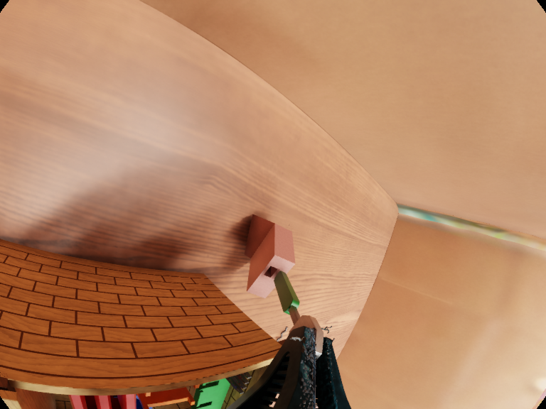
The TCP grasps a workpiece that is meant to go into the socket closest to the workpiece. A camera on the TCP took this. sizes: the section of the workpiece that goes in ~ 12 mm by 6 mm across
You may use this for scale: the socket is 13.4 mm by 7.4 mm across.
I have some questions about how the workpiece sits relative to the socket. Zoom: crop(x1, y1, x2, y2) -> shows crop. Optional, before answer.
crop(230, 240, 330, 340)
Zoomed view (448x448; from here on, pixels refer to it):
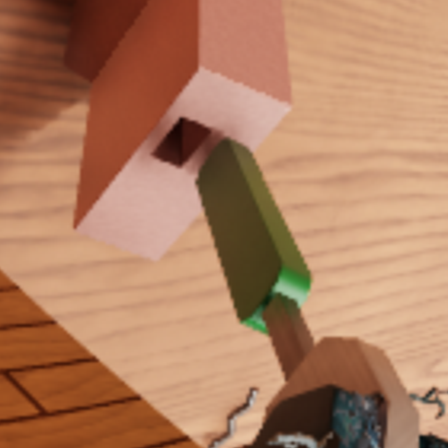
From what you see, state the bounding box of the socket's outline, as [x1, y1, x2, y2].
[149, 115, 213, 168]
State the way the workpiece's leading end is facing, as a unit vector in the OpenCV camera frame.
[-0.11, -0.06, 0.99]
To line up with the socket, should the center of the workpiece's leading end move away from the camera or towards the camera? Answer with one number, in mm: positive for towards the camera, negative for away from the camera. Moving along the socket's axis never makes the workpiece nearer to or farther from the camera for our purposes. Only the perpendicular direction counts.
3.0
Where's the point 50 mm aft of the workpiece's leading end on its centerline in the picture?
[264, 272]
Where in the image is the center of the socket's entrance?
[181, 142]
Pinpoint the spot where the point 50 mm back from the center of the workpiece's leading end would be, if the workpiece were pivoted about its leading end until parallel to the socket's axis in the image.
[223, 363]
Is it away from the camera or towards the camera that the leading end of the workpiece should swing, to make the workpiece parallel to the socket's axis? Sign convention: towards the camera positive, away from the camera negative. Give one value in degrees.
24
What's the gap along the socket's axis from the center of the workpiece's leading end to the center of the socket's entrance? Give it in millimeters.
2.5 mm
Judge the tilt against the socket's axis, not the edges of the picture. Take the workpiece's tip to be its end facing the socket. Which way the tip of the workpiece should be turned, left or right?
It should be turned to the right.
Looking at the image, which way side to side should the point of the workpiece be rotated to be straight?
Right
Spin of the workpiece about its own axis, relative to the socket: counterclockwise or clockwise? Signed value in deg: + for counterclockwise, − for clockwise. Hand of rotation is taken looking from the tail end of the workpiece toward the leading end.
-5
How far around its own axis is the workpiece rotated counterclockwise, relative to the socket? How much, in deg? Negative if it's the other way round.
-5
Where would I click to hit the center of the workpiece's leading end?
[220, 161]
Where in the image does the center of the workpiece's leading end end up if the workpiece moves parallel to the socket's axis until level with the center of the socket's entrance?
[220, 153]
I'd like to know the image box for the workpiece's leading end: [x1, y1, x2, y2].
[195, 135, 246, 187]
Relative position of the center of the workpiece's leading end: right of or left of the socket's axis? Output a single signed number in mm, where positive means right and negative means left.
8.1
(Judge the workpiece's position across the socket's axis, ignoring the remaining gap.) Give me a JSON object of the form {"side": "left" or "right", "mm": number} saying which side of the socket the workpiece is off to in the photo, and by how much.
{"side": "right", "mm": 8.1}
